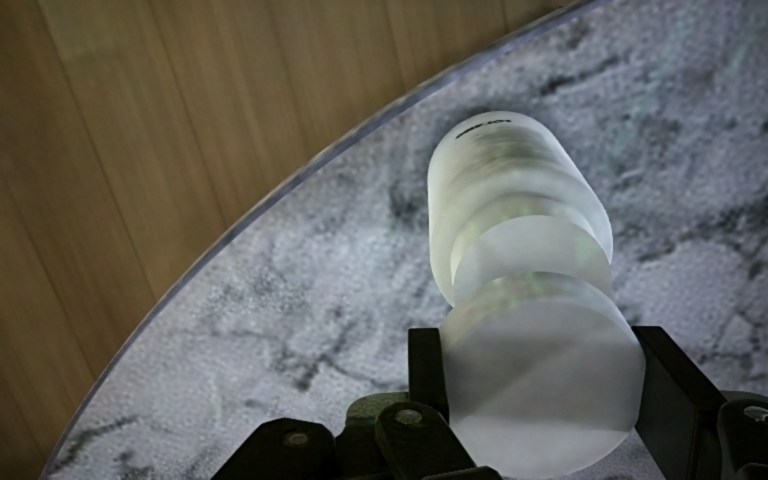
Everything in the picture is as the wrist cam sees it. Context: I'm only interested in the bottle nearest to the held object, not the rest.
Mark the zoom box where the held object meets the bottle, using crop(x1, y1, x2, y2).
crop(370, 120, 730, 480)
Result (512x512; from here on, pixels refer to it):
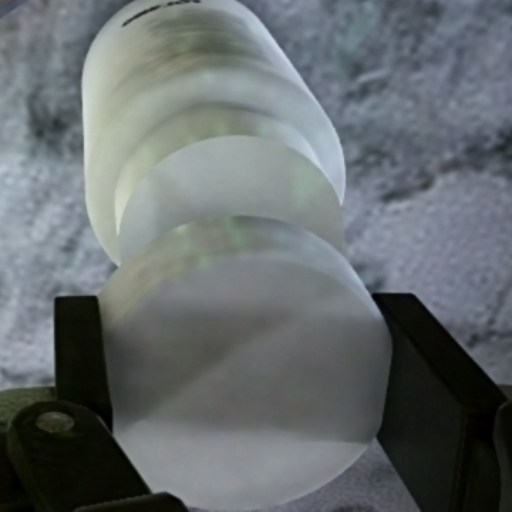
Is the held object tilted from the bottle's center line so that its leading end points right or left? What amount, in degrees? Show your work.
Leading end at (227, 345)
10 mm back along its center line: (240, 379)
If it were straight, that would be at (236, 380)
The difference has a component of 3.8 px right
At about 6.56 px/mm, that's 3.8 / 6.56 = 0.6 mm
Its back end leans asin(0.6 / 10) = 3° that way, so its leading end points left
=> left, 3°
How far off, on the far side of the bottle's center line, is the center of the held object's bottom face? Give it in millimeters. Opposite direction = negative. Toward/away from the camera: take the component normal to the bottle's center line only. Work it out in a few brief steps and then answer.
Leading end at (227, 345), bottle at (230, 240)
Gap along the axis ≈ 23.2 mm
Pushed straight on, it lands at (209, 276)
Its miss has a component of 30.2 px away from the camera
Scale that way ≈ 4.84 px/mm
Offset = 30.2 / 4.84 = 6.2 mm
=> +6.2
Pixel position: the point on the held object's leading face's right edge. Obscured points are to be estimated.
(369, 304)
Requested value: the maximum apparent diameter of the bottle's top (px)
228 px
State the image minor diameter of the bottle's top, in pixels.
198 px
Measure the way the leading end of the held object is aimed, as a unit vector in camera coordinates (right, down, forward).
[0.00, -0.36, 0.93]
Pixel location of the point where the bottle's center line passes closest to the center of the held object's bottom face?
(251, 304)
